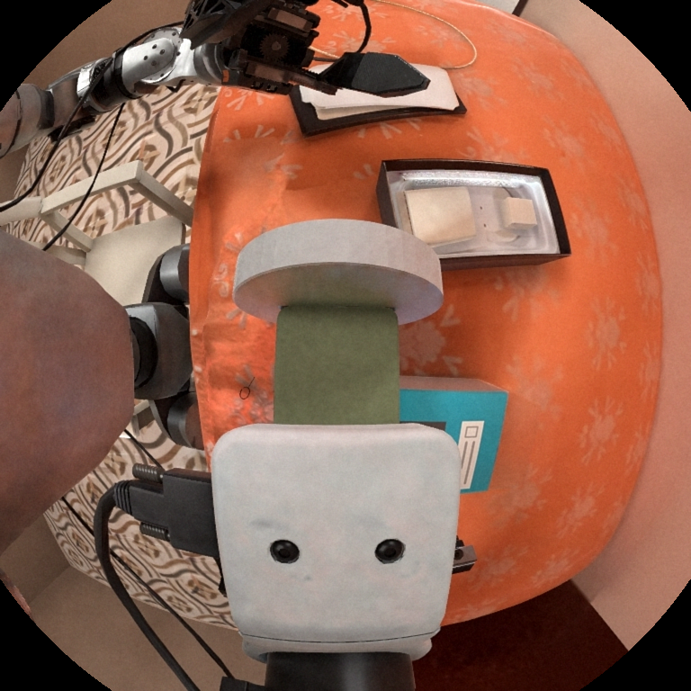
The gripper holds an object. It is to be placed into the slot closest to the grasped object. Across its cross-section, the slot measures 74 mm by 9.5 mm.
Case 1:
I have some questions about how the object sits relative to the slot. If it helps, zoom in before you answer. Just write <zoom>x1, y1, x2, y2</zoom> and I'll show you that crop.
<zoom>250, 270, 470, 490</zoom>
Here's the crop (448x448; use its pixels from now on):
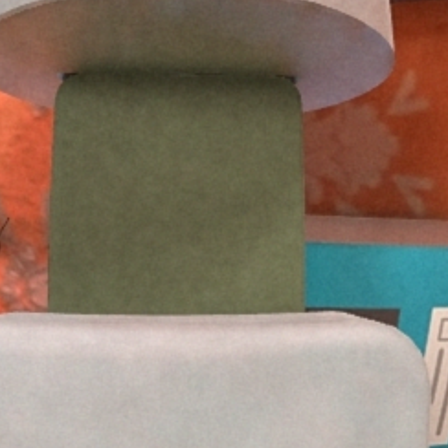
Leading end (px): [178, 75]
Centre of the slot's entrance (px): [178, 77]
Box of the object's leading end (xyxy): [66, 71, 291, 82]
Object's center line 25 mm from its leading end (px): [177, 158]
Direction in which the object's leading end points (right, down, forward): [0.01, -0.98, 0.17]

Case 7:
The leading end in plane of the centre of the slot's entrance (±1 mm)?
Yes
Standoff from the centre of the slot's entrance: 0 mm
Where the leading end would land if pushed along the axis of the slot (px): [178, 75]
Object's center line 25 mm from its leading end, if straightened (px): [177, 158]

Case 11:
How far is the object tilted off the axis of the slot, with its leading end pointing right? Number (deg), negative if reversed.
0

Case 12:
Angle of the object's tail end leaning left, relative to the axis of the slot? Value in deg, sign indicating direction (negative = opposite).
0

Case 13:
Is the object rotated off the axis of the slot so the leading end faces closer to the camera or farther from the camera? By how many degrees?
1 deg farther

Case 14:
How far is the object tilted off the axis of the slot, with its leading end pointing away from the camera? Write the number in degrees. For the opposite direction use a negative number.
1
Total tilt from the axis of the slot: 1 deg
